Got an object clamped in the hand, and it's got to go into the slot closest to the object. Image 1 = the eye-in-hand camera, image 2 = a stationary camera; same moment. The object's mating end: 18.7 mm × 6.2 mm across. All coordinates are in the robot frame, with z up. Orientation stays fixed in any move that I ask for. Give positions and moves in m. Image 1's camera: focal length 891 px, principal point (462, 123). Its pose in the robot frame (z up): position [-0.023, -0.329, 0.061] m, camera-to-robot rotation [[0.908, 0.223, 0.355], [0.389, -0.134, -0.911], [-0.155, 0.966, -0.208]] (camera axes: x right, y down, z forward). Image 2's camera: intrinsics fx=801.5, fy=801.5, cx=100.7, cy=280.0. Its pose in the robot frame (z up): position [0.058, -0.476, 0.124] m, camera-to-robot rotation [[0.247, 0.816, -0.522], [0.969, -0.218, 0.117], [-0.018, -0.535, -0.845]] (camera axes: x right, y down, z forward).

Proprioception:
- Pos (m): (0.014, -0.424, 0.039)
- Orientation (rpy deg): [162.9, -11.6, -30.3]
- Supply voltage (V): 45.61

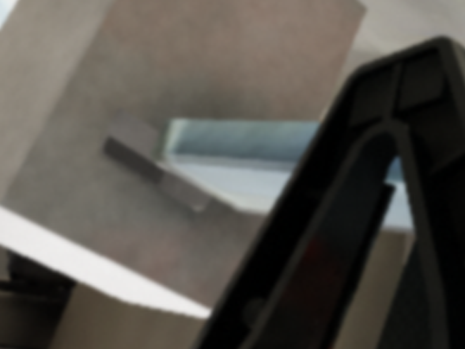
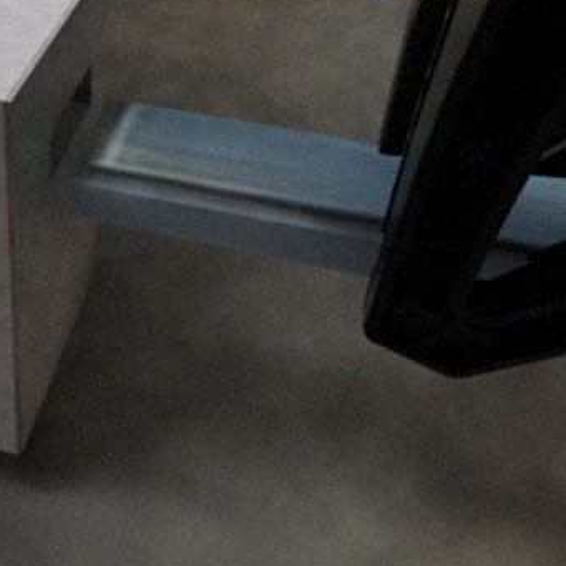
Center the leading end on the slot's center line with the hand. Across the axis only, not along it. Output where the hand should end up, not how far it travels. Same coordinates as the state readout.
(0.010, -0.422, 0.039)

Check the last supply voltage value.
45.61 V

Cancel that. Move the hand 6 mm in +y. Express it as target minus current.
(0.000, 0.006, 0.000)
